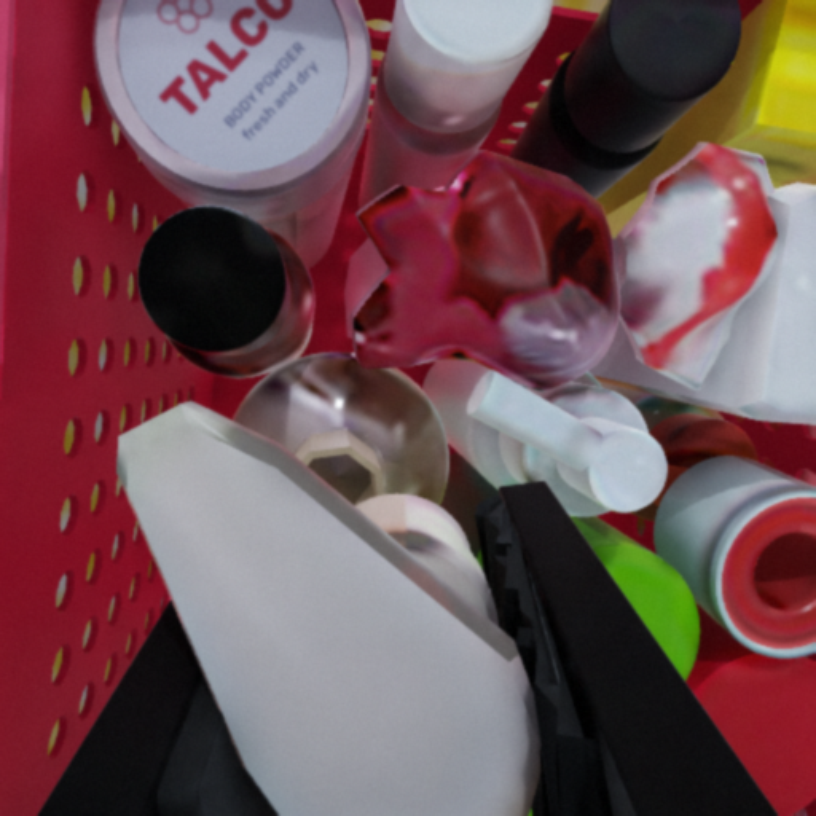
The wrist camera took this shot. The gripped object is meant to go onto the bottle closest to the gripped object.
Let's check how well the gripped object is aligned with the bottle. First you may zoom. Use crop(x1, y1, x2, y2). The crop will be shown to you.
crop(210, 356, 670, 816)
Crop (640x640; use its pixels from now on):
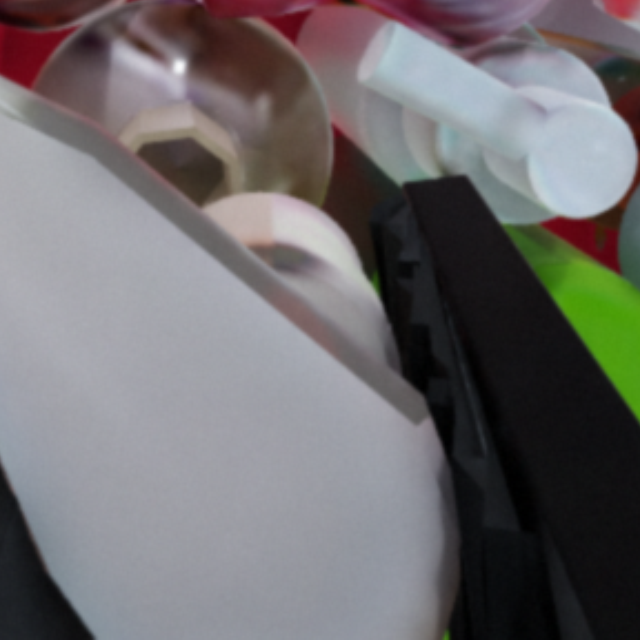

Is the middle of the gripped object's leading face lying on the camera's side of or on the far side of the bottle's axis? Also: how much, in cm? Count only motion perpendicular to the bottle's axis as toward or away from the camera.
Far side, 0.63 cm

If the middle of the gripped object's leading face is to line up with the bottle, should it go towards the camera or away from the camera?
Towards

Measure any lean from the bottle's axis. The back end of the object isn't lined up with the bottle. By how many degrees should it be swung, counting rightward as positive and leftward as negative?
+5°

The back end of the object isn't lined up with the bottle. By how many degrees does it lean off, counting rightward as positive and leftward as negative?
-5°

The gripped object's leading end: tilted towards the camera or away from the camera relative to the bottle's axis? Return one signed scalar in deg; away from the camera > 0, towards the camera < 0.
0

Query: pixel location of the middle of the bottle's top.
(174, 195)

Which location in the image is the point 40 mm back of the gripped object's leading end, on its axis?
(269, 508)

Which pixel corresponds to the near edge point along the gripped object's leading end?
(241, 193)

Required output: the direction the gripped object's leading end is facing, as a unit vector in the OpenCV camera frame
[-0.03, -0.13, 0.99]

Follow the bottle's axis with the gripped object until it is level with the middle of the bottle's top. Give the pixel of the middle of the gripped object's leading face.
(239, 227)

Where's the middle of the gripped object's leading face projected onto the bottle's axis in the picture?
(177, 256)
